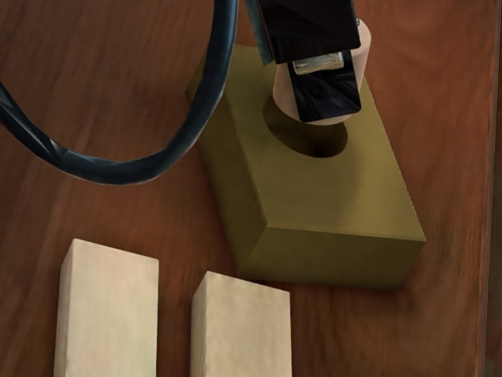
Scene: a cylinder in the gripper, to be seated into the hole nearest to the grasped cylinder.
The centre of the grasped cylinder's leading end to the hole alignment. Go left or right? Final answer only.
right
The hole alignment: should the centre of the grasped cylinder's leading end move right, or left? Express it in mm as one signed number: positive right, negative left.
+1
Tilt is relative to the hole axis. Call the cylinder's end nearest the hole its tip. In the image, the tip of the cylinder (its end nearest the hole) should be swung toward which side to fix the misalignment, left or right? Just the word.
left
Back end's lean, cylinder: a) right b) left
b
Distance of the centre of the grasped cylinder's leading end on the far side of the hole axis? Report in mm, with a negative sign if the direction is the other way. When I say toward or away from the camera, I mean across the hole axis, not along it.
+1
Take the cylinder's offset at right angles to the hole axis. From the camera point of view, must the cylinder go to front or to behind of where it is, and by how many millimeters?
To front, 1 mm
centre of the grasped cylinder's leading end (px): (314, 99)
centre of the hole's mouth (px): (305, 124)
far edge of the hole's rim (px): (318, 99)
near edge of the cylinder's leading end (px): (302, 123)
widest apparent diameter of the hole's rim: 93 px
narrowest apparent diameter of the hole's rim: 56 px
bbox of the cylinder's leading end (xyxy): [272, 72, 356, 126]
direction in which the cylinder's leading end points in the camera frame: [-0.13, 0.75, 0.65]
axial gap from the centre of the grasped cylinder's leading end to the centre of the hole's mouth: 10 mm
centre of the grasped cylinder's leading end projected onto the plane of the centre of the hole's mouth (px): (303, 120)
